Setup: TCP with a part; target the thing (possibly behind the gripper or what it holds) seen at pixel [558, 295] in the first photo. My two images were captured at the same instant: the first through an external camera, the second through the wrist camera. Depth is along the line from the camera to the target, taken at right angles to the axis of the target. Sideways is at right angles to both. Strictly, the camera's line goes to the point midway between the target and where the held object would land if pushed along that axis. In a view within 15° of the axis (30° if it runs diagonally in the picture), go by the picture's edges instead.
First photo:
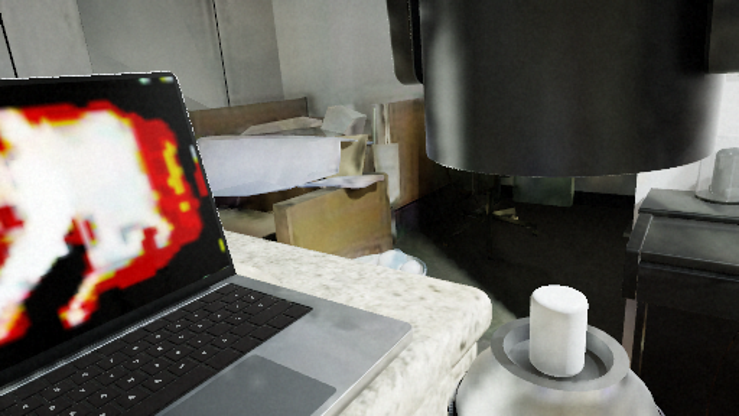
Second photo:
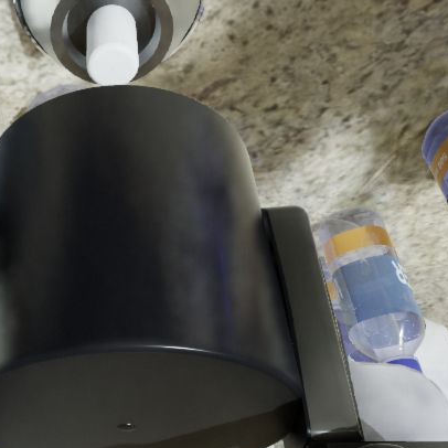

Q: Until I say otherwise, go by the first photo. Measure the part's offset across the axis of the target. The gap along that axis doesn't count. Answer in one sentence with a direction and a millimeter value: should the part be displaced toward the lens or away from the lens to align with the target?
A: It should be displaced 3.4 mm away from the lens.
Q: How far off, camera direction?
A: 3.4 mm too close to the camera.
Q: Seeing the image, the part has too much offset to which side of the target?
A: The left
